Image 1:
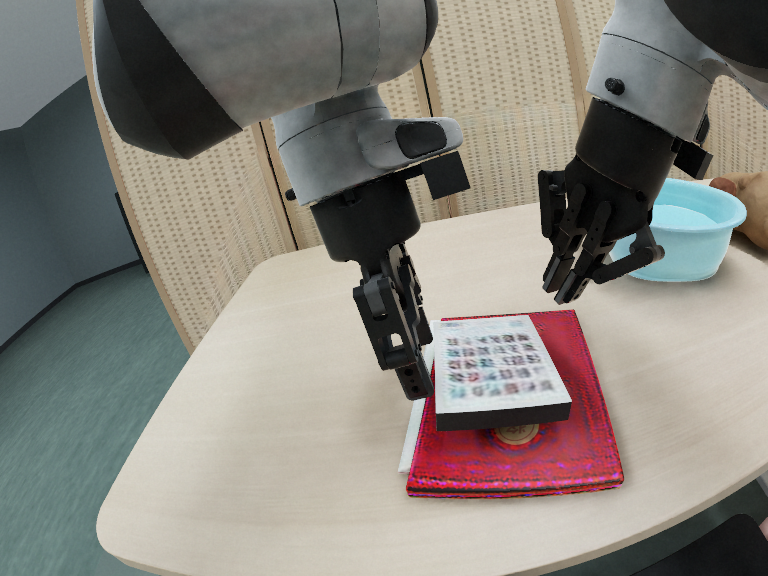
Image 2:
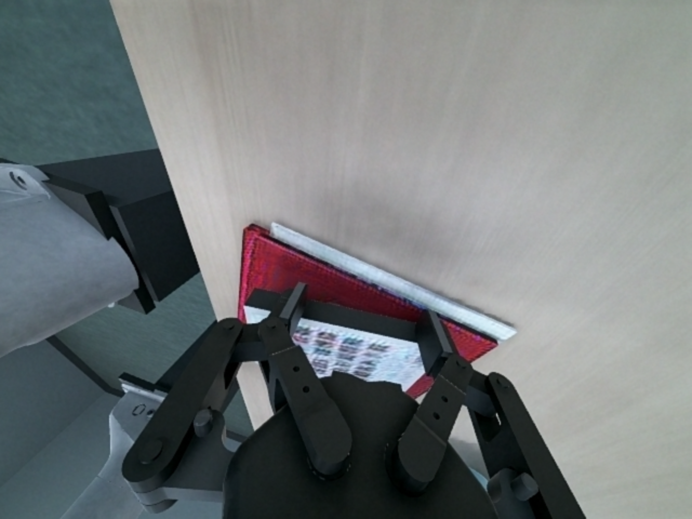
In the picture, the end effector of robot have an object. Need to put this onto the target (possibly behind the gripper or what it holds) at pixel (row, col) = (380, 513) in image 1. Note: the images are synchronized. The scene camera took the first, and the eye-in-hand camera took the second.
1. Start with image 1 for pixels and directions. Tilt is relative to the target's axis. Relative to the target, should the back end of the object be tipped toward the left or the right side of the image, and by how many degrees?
Toward the left side, 4 degrees

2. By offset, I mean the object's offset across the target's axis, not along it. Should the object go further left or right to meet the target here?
right

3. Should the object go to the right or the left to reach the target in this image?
The right

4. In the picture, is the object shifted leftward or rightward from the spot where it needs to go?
It's shifted leftward.

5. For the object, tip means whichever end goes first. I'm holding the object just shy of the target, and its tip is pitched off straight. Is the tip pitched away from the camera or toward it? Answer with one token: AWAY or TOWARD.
TOWARD

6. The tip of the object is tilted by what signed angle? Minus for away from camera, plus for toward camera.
+9°

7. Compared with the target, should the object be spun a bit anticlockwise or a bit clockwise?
clockwise

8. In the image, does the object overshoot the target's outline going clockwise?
No.

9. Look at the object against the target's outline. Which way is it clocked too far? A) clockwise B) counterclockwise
B
